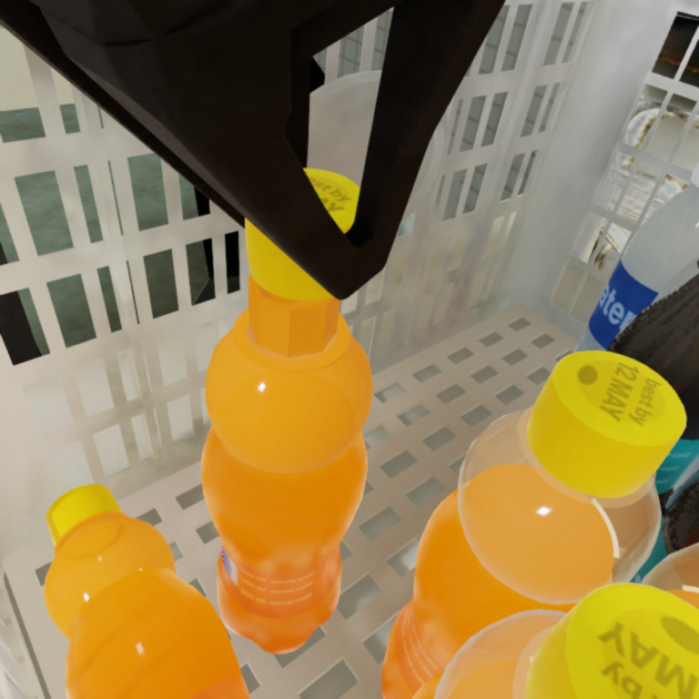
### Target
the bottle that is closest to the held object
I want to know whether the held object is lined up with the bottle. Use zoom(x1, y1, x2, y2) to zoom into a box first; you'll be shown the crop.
zoom(190, 180, 380, 370)
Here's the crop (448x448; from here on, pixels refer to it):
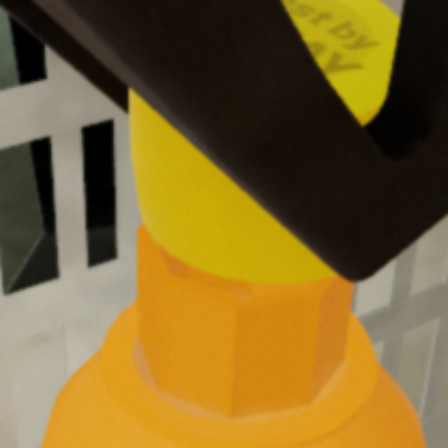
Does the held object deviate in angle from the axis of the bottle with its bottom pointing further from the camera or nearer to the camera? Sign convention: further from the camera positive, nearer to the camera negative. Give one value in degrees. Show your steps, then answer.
Bottom at [273, 199]
10 mm back along its center line: [274, 116]
If it were straight, that would be at [279, 114]
The difference has a component of 1.9 px nearer to the camera
At about 5.15 px/mm, that's 1.9 / 5.15 = 0.4 mm
Its top leans asin(0.4 / 10) = 2° that way, so its bottom points further from the camera
Answer: 2
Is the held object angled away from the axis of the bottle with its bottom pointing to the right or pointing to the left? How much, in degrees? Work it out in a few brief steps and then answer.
Bottom at [273, 199]
10 mm back along its center line: [274, 116]
If it were straight, that would be at [279, 114]
The difference has a component of 4.8 px to the left
At about 10.18 px/mm, that's 4.8 / 10.18 = 0.5 mm
Its top leans asin(0.5 / 10) = 3° that way, so its bottom points to the right
Answer: 3 degrees right
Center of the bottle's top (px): [247, 239]
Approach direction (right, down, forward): [-0.11, 0.74, 0.66]
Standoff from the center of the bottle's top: 4.6 mm
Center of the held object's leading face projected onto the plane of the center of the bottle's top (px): [271, 236]
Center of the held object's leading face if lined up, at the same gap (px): [249, 203]
